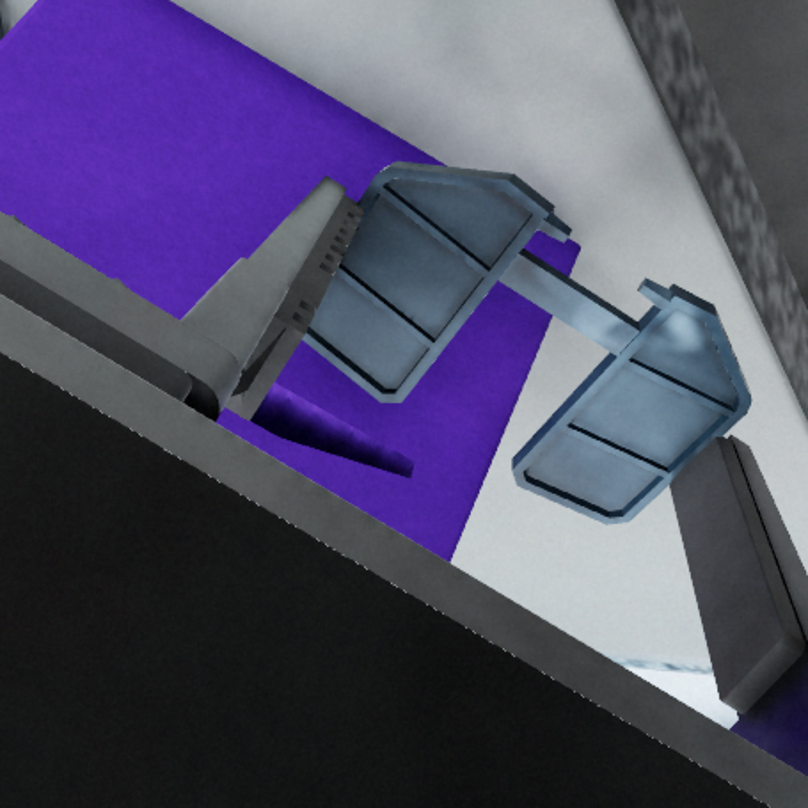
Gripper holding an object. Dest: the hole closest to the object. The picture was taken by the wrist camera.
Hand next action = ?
Tilt the object's back end 10° left and 16° down in the image, pivoting on its leading end. Move the object 33 mm left and 9 mm up in the image. Then slide it straight in.
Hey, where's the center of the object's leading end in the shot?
[453, 432]
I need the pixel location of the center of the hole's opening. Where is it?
[235, 386]
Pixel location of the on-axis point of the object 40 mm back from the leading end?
[600, 259]
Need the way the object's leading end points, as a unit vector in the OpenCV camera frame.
[-0.48, 0.62, 0.62]
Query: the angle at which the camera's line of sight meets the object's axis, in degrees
52°
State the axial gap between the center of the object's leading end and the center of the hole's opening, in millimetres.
14 mm
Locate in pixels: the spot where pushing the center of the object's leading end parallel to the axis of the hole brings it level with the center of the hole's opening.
[422, 465]
